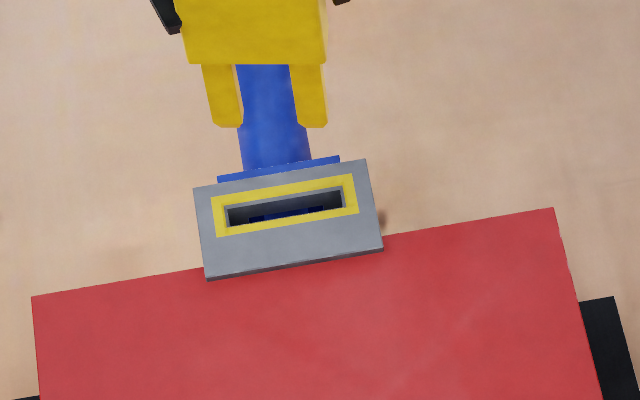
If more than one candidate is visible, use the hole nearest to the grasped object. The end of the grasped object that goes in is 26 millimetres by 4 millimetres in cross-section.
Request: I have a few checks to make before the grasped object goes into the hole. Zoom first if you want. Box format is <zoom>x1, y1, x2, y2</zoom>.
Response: <zoom>140, 0, 450, 310</zoom>
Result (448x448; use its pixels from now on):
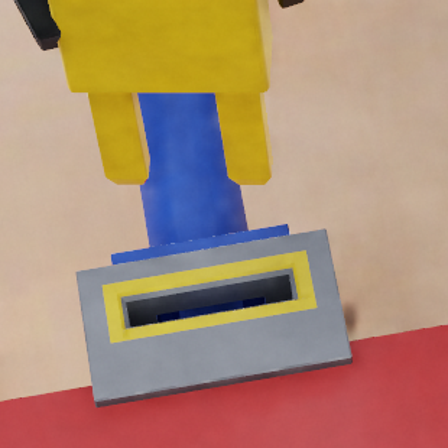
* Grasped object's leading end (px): [191, 180]
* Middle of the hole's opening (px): [209, 296]
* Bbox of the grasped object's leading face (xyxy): [113, 174, 269, 187]
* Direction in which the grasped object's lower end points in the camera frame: [0.07, 0.49, 0.87]
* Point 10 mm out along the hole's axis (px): [202, 259]
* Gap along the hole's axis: 30 mm
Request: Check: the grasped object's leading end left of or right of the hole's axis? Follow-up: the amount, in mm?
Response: 0 mm
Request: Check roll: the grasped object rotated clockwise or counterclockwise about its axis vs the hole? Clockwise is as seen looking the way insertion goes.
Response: Clockwise
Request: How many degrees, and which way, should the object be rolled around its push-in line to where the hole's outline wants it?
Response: 11.7° counterclockwise.
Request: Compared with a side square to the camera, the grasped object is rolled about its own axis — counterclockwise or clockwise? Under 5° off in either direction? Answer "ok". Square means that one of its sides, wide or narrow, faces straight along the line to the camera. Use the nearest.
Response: Clockwise
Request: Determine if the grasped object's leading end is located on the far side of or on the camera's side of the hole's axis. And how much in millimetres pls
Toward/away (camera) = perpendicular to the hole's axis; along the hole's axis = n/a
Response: 0 mm
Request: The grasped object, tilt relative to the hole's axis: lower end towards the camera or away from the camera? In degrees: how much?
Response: Away, 7.1°
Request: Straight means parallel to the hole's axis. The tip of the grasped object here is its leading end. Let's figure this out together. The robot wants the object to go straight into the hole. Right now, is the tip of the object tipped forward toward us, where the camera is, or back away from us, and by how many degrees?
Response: Back away from us, 7.1 degrees.
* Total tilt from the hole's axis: 7.1°
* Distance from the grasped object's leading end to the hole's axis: 0 mm
